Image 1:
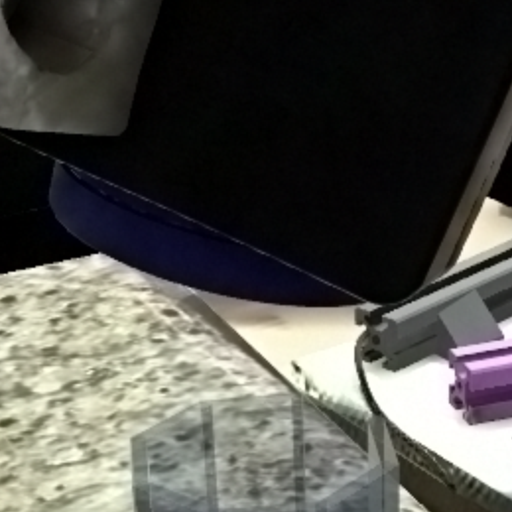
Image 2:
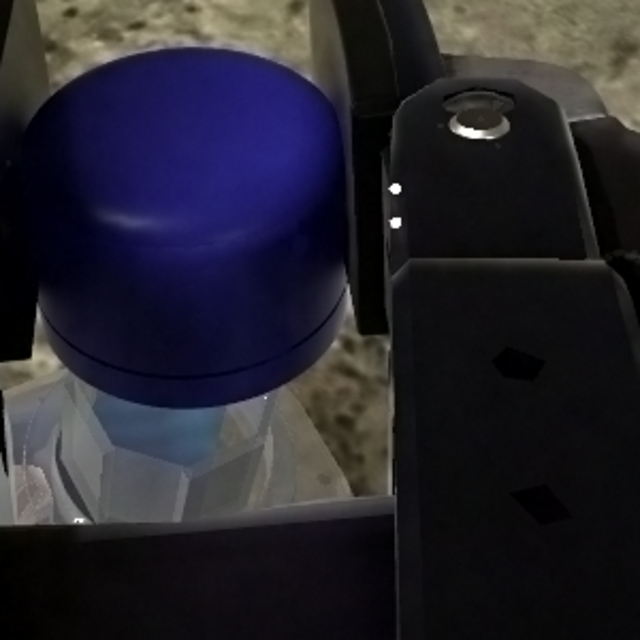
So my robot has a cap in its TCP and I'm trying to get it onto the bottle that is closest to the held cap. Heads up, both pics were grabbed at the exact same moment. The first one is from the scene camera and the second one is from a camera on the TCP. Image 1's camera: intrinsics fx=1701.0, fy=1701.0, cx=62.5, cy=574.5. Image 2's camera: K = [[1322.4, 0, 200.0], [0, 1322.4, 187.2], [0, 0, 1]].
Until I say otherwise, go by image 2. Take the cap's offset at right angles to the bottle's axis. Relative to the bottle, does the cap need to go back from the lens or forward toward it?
Back from the lens, 2 mm.
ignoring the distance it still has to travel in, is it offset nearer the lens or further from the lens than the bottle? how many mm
nearer the lens, 2 mm
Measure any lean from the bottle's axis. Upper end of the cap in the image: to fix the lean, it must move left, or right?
right
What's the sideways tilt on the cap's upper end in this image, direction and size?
Left, 11°
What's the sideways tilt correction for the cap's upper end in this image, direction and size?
Right, 11°
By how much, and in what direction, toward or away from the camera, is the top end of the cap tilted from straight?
13° away from the camera
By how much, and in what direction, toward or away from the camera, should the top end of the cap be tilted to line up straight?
13° toward the camera
